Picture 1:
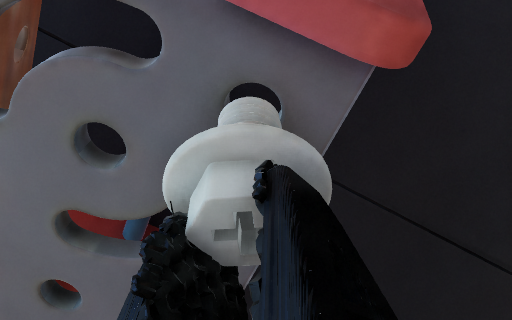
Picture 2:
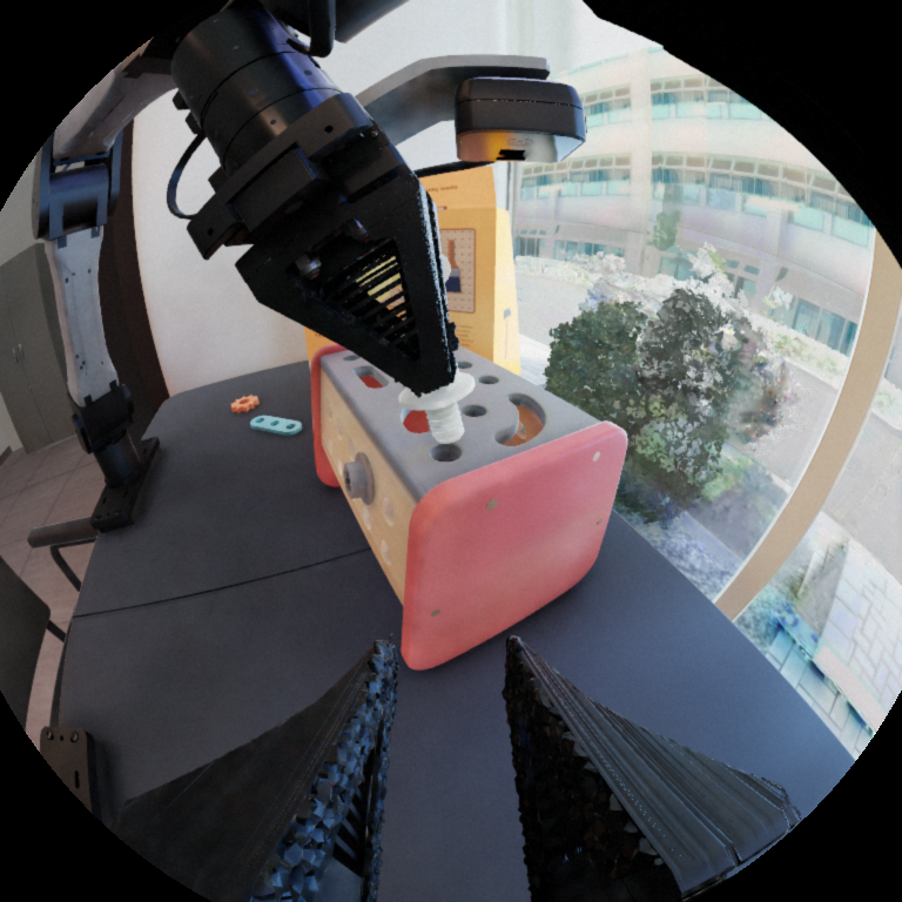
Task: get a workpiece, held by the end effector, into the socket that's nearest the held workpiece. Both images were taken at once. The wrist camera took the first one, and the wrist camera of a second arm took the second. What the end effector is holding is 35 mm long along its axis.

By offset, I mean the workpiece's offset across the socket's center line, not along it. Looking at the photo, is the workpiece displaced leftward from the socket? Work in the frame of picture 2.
No

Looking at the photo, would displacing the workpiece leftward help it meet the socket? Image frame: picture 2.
Yes

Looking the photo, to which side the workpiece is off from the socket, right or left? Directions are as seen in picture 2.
Right

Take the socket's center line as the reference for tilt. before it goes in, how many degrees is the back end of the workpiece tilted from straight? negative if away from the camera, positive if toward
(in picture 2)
-2°

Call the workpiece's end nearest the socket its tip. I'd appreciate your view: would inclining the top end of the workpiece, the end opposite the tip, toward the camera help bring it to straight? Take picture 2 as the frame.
Yes

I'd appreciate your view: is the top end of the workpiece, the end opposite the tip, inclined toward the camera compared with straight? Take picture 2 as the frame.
No

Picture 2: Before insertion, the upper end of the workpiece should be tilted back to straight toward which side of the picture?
Right

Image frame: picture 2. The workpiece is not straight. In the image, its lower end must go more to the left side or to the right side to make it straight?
left

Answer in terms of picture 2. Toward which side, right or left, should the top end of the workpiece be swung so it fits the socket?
right

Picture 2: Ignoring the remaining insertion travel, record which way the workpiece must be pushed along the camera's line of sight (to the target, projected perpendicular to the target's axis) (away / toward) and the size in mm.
Away, 2.8 mm
